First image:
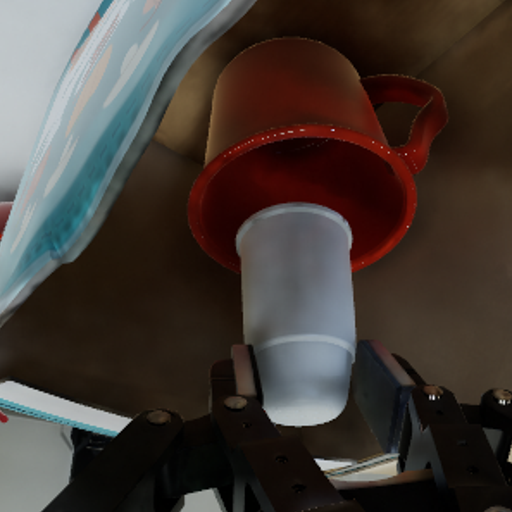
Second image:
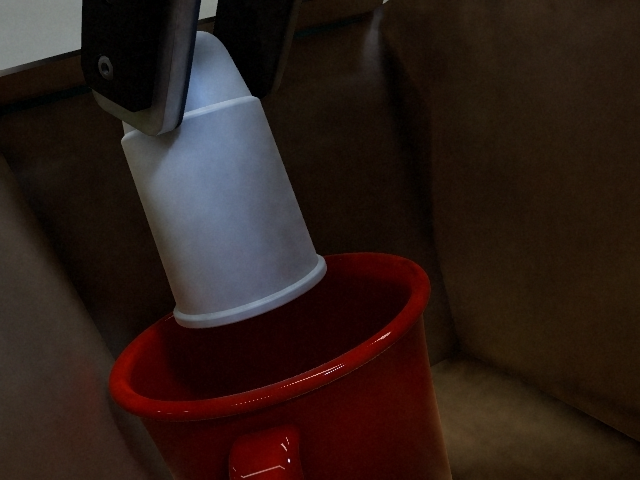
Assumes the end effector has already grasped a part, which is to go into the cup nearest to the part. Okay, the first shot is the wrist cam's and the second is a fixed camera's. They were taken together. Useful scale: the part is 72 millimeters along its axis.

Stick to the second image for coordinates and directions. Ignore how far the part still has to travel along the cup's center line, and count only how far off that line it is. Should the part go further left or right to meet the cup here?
right

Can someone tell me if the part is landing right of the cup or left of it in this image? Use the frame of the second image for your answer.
It's landing left of it.

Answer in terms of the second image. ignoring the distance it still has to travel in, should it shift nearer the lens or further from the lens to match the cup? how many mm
nearer the lens, 7.0 mm

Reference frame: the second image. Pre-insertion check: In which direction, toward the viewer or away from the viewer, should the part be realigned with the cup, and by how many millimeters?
Toward the viewer, 7.0 mm

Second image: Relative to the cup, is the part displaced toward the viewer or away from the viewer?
Away from the viewer
